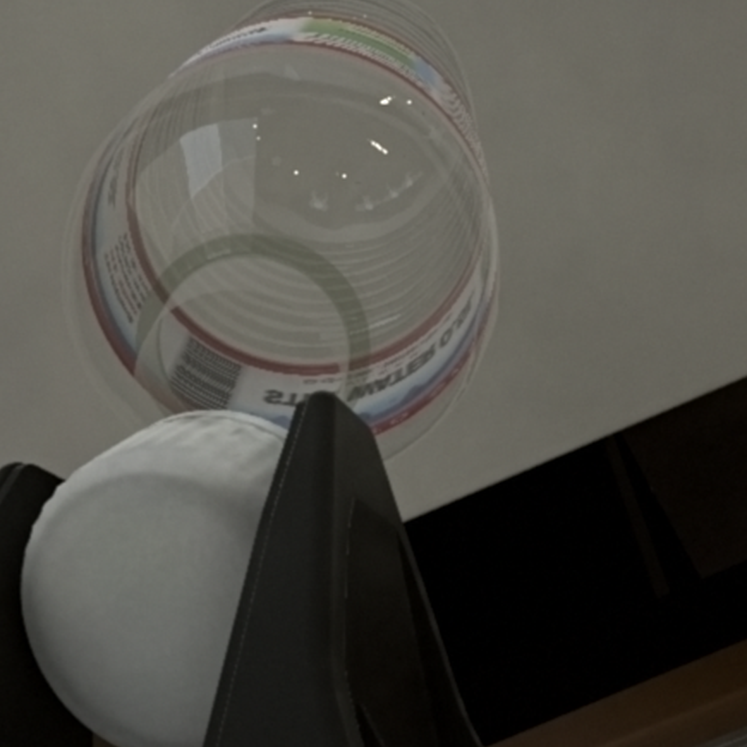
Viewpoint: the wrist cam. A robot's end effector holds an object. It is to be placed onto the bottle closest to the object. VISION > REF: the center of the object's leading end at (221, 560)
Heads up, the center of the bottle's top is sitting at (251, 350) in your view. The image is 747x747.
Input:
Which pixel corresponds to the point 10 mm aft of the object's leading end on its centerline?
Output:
(185, 594)

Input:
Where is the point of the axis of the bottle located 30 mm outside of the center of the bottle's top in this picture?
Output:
(217, 448)

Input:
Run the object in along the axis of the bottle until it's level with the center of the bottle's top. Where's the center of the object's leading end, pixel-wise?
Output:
(273, 378)

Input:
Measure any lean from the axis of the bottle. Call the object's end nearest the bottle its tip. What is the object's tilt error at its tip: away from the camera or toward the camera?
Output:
The tip is off by 7° away from the camera.

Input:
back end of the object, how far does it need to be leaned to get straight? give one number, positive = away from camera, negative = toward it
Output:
+7°

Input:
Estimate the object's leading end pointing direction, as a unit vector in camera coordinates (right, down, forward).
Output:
[0.32, -0.16, 0.93]

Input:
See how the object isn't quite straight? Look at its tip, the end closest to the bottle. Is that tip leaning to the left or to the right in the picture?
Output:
Right

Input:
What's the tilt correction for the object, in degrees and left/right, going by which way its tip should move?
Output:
13° left

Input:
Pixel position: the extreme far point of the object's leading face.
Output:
(175, 690)

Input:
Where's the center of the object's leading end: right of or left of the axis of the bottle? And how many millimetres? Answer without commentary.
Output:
Right, 3.6 mm

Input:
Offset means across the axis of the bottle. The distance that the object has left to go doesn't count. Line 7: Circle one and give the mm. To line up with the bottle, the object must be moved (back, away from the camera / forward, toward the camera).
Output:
Forward, toward the camera, 2.7 mm

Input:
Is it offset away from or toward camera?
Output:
Away
